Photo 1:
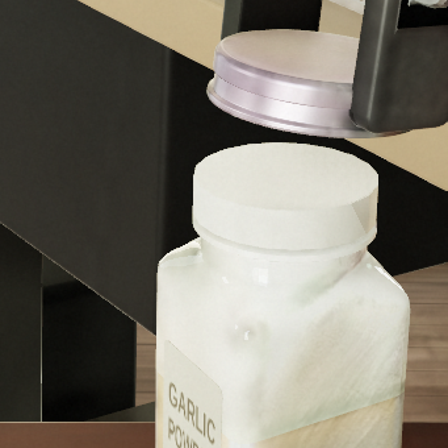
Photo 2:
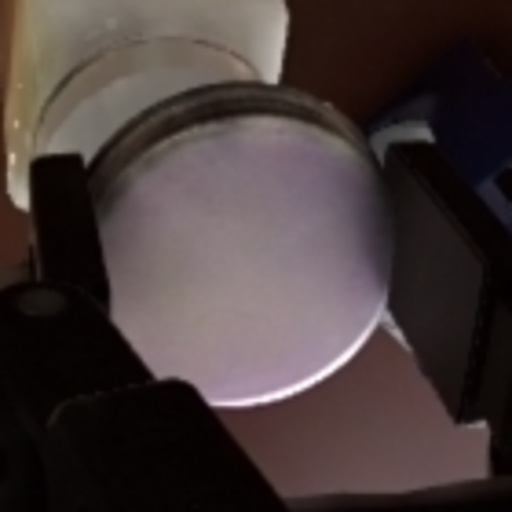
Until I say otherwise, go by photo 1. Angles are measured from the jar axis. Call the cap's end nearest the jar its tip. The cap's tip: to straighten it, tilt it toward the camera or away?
Away, by 4°.

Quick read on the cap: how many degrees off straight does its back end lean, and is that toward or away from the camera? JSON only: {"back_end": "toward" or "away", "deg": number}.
{"back_end": "away", "deg": 4}

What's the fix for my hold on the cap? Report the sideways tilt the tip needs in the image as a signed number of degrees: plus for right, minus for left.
4°

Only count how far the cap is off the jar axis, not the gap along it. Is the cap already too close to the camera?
Yes

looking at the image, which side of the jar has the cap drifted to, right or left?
right

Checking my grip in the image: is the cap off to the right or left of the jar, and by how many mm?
Right, 5.2 mm
